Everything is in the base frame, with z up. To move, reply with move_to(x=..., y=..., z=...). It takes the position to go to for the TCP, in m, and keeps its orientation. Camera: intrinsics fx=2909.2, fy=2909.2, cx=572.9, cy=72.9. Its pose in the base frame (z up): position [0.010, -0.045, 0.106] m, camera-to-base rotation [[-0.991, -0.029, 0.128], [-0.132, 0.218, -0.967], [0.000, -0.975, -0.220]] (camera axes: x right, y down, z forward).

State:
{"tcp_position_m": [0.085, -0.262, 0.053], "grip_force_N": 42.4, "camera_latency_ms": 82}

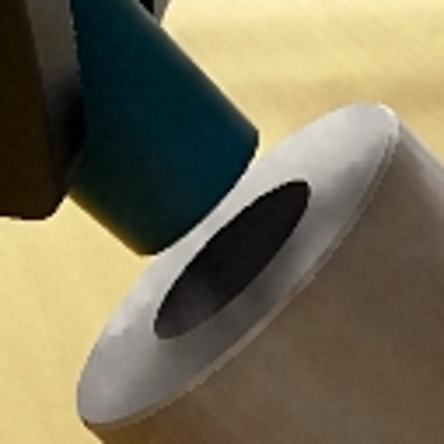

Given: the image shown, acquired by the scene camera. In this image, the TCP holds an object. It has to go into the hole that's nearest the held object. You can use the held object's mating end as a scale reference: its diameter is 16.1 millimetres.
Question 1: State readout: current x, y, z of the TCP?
[0.085, -0.262, 0.053]
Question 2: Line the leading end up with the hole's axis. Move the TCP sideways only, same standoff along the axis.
move_to(x=0.087, y=-0.262, z=0.052)
